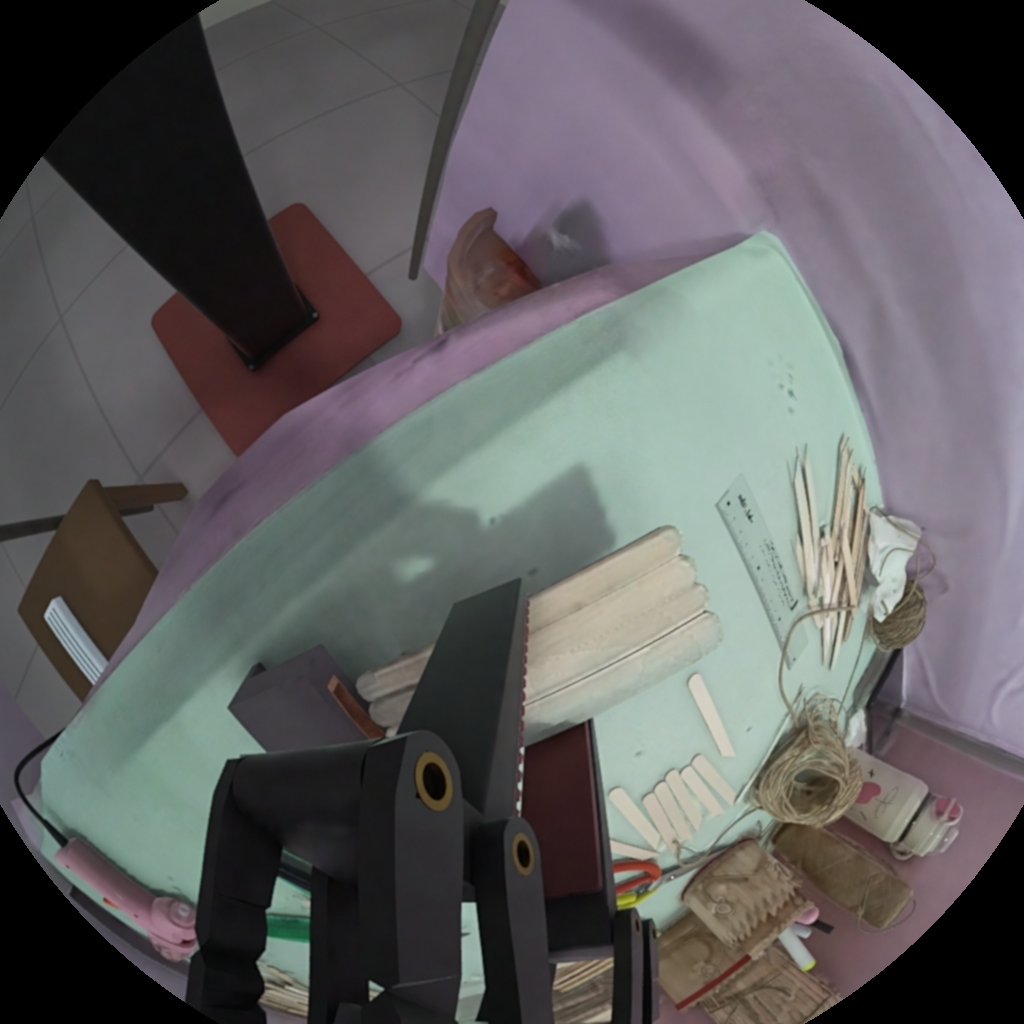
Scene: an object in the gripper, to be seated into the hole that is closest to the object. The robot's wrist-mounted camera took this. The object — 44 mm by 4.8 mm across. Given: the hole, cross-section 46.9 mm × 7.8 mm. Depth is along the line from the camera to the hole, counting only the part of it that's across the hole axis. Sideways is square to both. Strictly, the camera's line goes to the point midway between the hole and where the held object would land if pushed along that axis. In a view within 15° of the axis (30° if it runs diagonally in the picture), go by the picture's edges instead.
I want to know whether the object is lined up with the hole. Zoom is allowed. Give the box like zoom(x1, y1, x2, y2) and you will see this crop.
zoom(270, 360, 800, 890)
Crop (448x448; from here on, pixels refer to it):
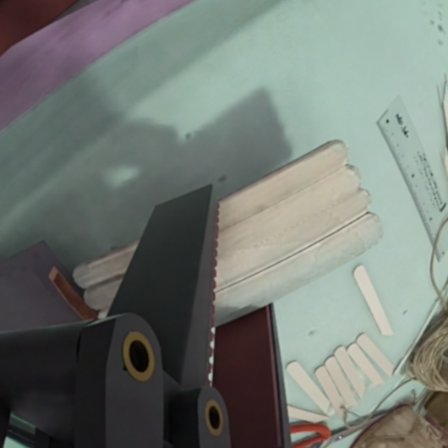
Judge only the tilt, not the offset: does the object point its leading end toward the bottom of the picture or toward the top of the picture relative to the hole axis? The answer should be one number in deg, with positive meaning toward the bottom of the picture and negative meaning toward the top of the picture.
-1
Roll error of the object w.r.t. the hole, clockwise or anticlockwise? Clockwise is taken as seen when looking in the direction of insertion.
Clockwise
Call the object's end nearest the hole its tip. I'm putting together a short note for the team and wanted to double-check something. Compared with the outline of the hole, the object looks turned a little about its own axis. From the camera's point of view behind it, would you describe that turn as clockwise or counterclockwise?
Clockwise
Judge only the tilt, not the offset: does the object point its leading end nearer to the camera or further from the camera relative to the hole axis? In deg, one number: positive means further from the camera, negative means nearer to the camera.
1
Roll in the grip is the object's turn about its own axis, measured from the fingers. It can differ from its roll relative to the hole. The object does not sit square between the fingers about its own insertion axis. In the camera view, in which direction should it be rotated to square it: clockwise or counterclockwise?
Counterclockwise
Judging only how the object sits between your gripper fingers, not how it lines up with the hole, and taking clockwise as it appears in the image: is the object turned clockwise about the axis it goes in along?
Yes
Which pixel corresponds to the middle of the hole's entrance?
(91, 318)
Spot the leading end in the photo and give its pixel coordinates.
(96, 315)
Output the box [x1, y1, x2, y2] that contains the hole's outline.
[53, 273, 124, 353]
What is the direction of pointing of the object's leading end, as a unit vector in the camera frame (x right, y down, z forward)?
[-0.89, 0.46, 0.04]
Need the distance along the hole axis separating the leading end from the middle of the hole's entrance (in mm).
3.0 mm
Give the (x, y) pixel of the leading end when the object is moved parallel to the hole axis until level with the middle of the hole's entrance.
(91, 317)
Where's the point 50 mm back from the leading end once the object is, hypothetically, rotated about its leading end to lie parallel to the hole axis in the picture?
(207, 268)
